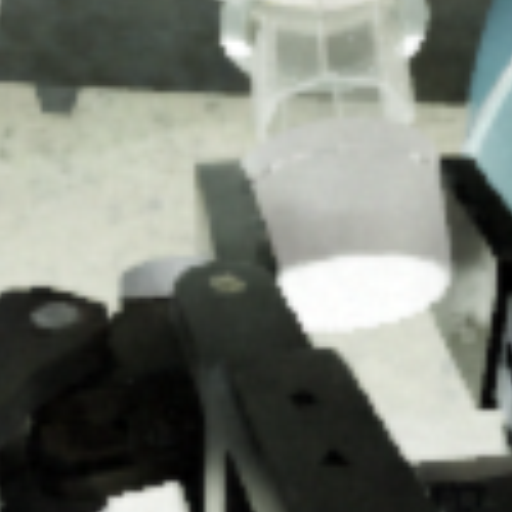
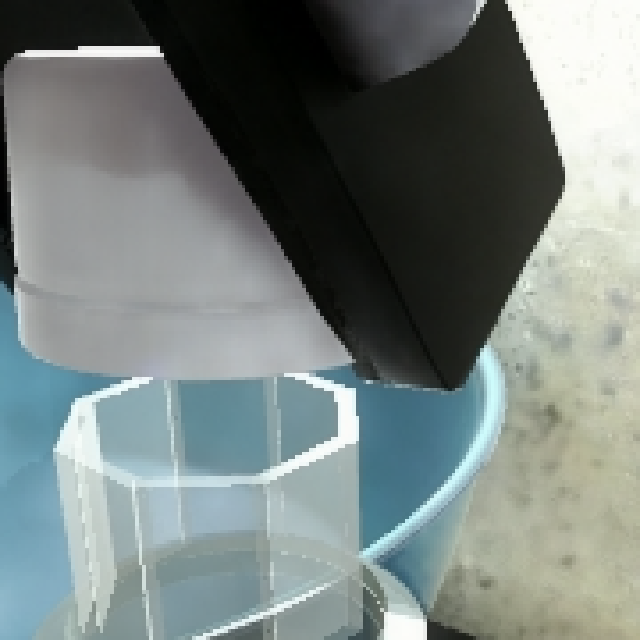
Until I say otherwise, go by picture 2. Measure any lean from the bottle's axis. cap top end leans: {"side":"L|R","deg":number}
{"side":"R","deg":2}
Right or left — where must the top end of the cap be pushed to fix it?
It must be pushed to the left.
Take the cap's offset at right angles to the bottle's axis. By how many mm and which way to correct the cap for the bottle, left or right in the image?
1.2 mm left
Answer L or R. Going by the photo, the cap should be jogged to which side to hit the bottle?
L
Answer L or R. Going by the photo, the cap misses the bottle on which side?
R
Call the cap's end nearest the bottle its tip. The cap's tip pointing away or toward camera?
toward
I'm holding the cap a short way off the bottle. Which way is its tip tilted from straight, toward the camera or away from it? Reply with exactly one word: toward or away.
toward
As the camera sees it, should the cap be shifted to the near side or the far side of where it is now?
the near side
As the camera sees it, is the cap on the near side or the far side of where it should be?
the far side
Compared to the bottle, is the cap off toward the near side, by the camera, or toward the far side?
Toward the far side, 1.5 mm.
